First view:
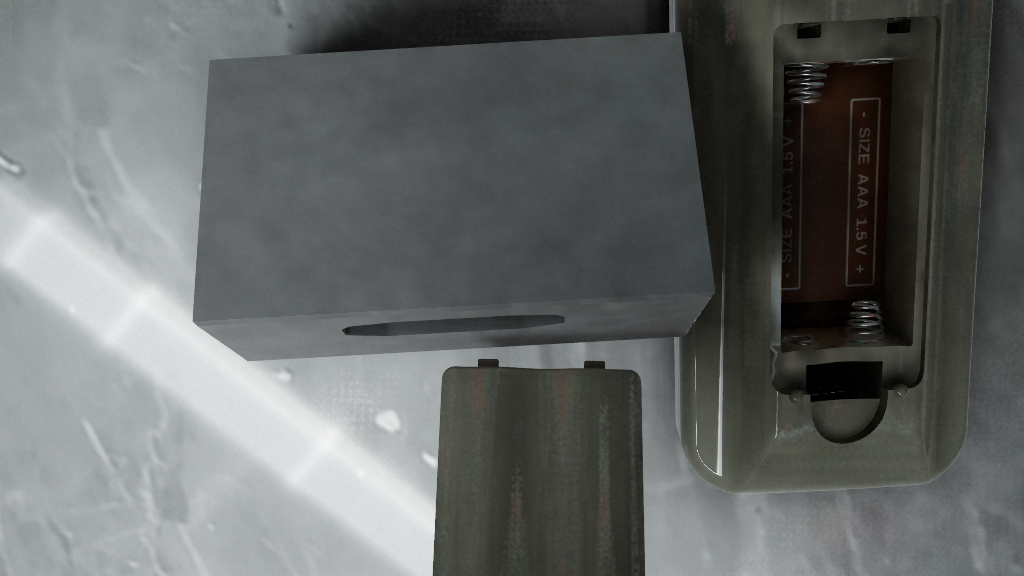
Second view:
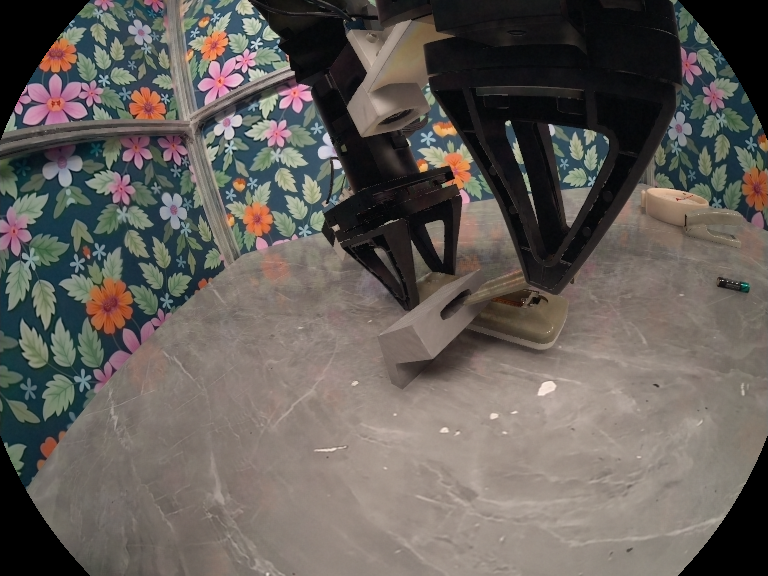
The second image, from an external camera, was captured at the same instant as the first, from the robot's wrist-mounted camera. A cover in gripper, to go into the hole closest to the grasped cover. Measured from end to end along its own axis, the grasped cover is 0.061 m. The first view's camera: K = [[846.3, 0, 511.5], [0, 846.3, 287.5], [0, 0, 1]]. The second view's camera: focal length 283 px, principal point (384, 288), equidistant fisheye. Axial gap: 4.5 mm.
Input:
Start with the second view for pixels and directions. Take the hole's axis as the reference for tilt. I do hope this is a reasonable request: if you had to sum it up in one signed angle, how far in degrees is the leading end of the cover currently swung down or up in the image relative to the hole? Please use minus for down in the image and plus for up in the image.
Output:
+2°
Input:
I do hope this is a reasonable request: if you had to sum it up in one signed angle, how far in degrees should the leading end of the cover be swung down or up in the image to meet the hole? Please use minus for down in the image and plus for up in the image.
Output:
-2°
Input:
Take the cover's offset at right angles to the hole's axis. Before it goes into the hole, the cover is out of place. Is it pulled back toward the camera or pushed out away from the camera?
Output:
Pushed out
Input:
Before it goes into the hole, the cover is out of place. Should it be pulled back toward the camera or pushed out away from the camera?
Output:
Pulled back
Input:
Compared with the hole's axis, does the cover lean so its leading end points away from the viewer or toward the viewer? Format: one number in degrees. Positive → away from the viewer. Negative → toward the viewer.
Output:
4
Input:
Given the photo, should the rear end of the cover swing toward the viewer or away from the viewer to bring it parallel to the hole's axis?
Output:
away
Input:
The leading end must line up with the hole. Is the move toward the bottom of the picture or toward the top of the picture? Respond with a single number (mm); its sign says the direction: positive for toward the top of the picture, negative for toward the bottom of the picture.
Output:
-1.4
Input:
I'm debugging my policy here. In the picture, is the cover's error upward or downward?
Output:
Upward
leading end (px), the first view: (541, 358)
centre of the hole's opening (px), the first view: (454, 325)
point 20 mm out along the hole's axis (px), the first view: (459, 490)
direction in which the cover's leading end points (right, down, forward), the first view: [0.02, -0.96, 0.28]
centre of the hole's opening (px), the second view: (457, 303)
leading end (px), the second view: (474, 294)
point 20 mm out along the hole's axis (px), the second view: (484, 293)
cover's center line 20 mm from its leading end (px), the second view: (502, 284)
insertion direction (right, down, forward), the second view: [-0.46, 0.29, 0.84]
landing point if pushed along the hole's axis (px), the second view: (469, 296)
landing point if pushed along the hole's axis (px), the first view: (539, 323)
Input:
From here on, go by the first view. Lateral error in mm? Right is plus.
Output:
10.7 mm
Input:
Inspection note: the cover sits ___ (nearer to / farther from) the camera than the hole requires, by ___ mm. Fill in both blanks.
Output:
Farther from, 1.1 mm
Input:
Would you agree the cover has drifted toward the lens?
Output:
No
